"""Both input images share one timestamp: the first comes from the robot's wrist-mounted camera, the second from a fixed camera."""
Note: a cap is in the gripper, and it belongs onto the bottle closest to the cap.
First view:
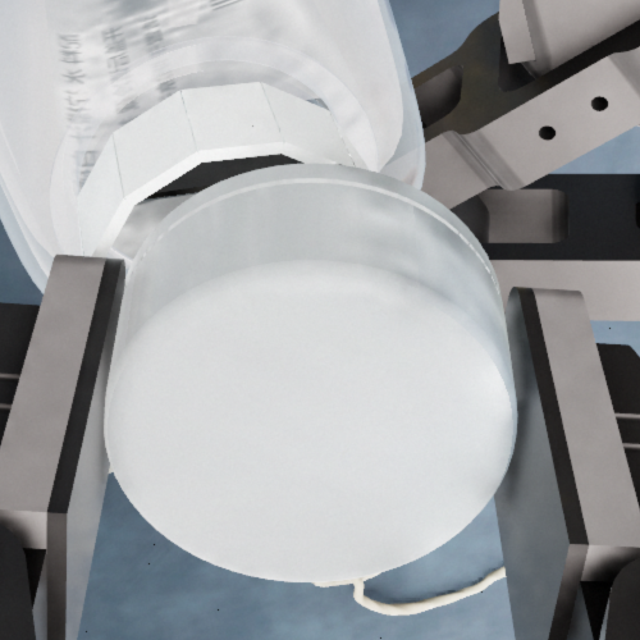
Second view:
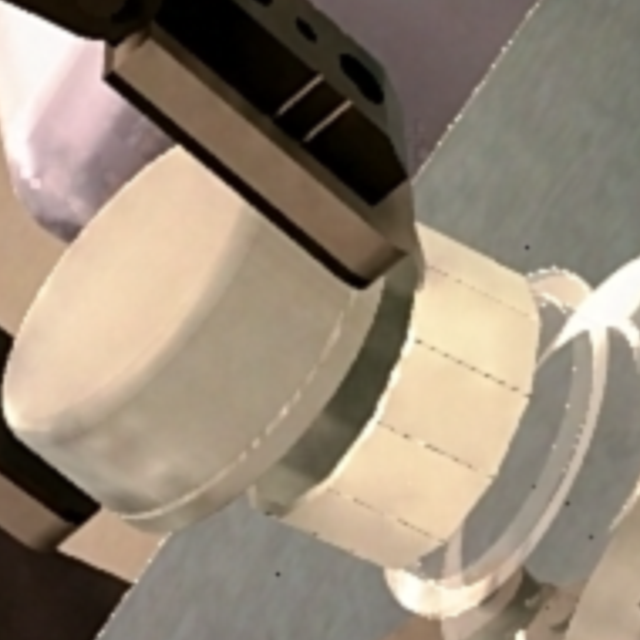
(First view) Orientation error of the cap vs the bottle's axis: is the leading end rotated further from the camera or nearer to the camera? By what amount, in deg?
1 deg nearer
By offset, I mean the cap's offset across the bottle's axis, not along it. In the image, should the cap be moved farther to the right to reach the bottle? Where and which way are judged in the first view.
No
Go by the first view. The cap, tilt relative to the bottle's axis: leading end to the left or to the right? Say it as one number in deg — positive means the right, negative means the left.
+12
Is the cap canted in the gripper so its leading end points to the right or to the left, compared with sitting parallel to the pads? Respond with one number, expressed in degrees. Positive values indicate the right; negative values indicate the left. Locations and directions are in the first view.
0
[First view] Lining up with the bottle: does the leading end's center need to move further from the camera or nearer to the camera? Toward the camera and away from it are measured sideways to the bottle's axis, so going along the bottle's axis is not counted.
Nearer
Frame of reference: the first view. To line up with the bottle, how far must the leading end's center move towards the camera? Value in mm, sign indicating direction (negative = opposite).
+3.2
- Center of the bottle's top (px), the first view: (246, 283)
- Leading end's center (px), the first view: (311, 322)
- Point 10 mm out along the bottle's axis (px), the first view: (262, 337)
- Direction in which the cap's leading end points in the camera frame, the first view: [-0.03, -0.48, 0.88]
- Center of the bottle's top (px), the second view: (330, 364)
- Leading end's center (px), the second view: (251, 373)
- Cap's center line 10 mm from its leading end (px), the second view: (182, 319)
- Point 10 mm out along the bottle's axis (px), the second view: (251, 325)
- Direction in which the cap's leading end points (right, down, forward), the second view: [0.70, 0.61, 0.37]
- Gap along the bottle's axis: 5.9 mm
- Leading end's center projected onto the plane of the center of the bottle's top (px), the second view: (297, 396)
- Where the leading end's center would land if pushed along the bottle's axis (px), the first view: (301, 291)
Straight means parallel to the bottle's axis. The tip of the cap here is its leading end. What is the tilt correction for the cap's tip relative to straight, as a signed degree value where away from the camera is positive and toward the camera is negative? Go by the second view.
-2°
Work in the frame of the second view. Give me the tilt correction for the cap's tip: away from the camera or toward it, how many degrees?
Toward the camera, 2°
